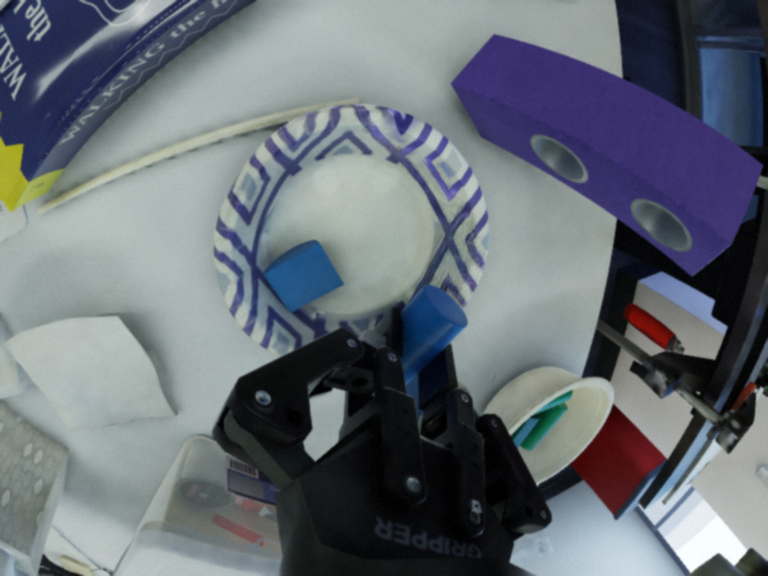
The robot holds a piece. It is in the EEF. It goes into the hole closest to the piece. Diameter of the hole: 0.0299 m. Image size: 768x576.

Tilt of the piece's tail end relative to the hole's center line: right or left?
left
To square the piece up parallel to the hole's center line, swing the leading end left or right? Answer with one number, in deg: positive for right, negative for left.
-4
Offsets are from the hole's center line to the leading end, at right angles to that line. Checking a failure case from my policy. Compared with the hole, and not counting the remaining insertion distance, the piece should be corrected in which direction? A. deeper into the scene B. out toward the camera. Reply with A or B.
B
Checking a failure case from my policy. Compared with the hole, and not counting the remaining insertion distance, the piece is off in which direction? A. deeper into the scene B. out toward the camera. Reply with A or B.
A
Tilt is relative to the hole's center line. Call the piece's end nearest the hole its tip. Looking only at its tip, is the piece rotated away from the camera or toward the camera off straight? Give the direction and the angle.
Toward the camera, 13°
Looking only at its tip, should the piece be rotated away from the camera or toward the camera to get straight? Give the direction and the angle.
Away from the camera, 13°
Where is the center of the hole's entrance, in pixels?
(558, 159)
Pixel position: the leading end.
(446, 304)
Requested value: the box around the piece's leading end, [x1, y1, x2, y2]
[423, 283, 468, 326]
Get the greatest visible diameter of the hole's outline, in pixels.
60 px
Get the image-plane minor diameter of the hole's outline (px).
23 px
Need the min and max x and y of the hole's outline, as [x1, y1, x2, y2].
[534, 138, 583, 179]
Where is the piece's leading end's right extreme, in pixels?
(468, 324)
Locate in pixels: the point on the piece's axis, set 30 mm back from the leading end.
(409, 343)
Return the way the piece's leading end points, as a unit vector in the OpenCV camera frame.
[0.58, -0.70, -0.41]
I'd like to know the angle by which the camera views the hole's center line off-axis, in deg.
67°
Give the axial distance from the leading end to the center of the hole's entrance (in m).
0.093 m
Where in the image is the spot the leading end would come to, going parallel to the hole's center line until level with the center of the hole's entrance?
(557, 160)
